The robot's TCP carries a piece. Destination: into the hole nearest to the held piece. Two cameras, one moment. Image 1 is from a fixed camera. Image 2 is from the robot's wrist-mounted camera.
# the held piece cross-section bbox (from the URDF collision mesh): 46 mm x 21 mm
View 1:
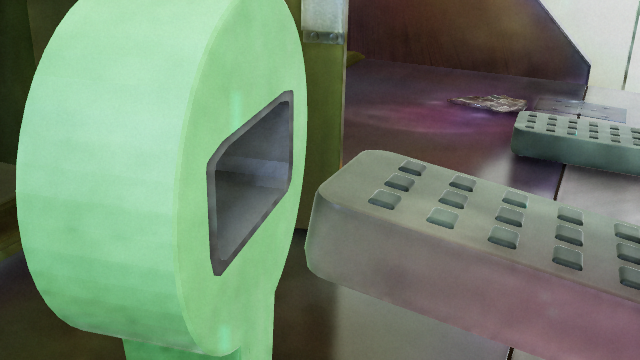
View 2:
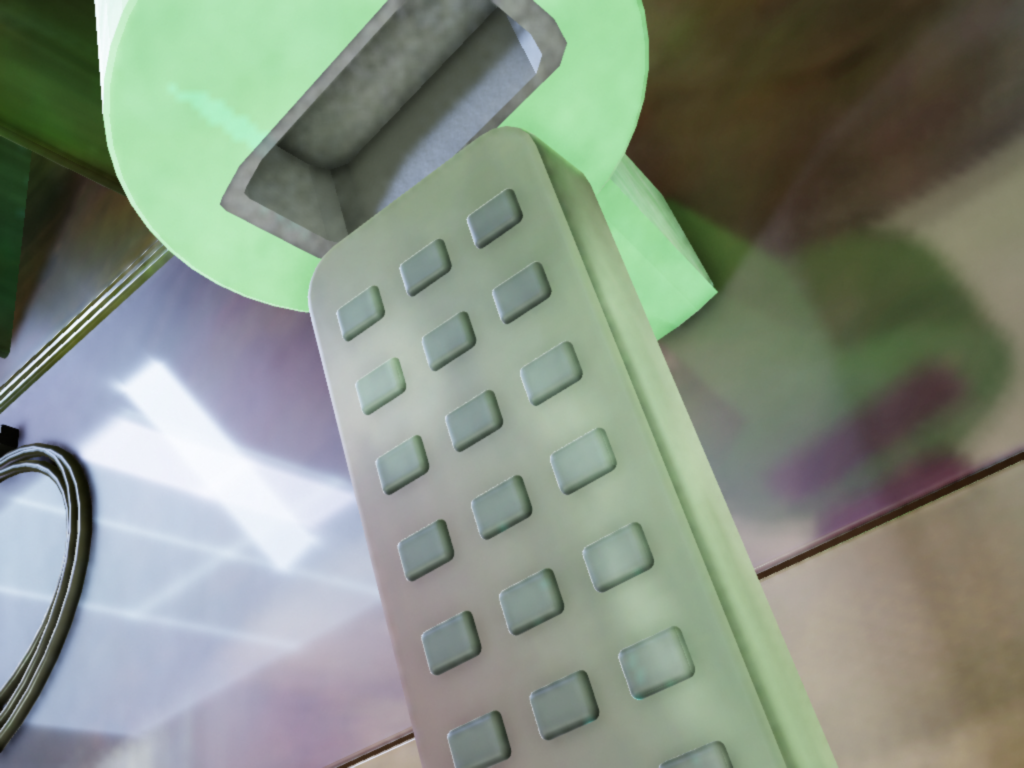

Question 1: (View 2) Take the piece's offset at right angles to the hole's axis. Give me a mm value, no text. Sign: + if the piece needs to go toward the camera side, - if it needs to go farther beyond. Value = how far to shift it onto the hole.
4.1
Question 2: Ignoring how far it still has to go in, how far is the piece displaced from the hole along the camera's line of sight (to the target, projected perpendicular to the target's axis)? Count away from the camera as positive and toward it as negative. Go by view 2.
+4.1 mm
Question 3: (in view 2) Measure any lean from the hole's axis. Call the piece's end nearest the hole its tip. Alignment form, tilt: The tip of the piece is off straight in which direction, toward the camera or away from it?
The tip is off straight by 10° toward the camera.
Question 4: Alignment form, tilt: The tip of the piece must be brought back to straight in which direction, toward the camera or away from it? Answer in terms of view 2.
The tip must be brought back 10° away from the camera.
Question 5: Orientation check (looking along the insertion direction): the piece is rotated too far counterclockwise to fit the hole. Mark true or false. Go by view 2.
False
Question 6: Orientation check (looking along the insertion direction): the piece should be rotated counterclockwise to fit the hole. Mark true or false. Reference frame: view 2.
True
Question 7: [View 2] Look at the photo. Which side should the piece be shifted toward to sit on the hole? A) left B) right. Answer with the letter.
A
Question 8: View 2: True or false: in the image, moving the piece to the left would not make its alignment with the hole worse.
True
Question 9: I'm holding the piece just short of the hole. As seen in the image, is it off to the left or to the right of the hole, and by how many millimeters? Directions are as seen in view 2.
To the right, 2.0 mm
